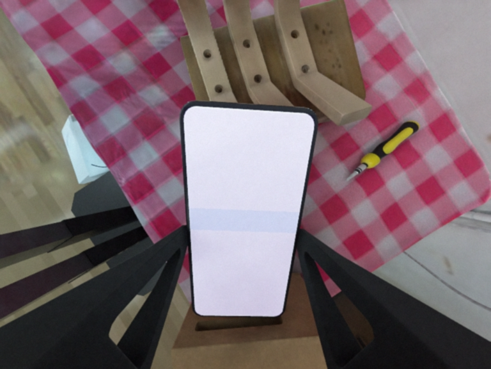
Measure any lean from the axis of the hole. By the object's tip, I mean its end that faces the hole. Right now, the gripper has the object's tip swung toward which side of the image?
Left
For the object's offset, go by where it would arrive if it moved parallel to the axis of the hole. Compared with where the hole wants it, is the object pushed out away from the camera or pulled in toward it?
Pulled in
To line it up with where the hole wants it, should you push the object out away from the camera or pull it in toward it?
Push out
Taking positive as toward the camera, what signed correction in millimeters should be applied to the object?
-7.3 mm
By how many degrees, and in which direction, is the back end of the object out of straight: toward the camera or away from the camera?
16°, toward the camera
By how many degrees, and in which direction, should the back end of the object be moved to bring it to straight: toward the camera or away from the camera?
16°, away from the camera
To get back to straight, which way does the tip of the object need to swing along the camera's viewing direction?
Toward the camera
